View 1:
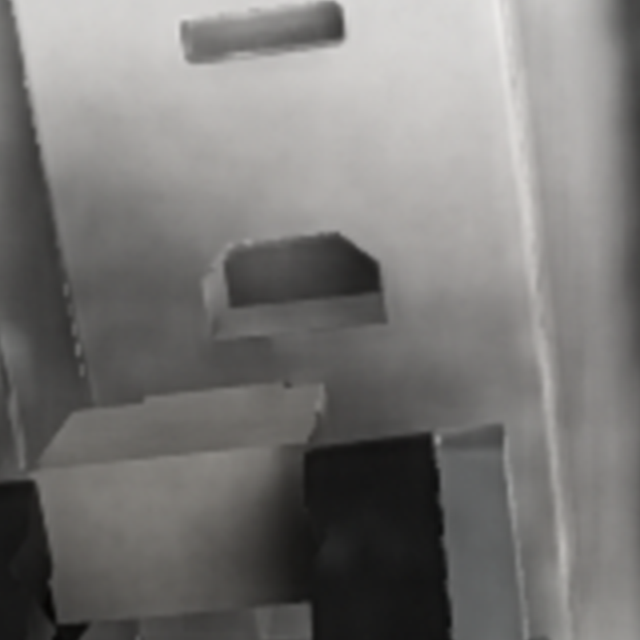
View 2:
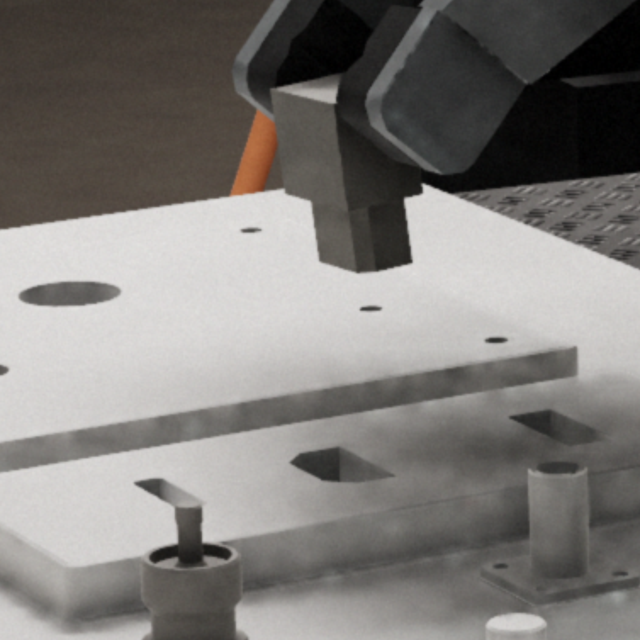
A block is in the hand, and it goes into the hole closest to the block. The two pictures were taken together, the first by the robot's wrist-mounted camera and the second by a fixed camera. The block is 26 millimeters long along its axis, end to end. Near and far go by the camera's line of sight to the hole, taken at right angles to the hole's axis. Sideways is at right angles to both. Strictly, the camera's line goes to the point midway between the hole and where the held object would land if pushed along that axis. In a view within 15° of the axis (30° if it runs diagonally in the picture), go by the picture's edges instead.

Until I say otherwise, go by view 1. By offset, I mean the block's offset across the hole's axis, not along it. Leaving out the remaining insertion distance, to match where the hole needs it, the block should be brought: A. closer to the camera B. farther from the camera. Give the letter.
A
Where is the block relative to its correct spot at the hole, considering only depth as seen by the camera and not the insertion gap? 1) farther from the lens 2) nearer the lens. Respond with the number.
1
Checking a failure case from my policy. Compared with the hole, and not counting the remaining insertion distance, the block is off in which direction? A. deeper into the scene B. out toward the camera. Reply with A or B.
A
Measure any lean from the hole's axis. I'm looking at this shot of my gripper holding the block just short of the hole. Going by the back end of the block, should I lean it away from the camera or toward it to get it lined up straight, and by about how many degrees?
Away from the camera, 6°
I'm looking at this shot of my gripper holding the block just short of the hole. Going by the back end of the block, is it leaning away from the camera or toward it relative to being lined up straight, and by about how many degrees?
Toward the camera, 6°
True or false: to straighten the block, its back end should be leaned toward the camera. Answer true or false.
false
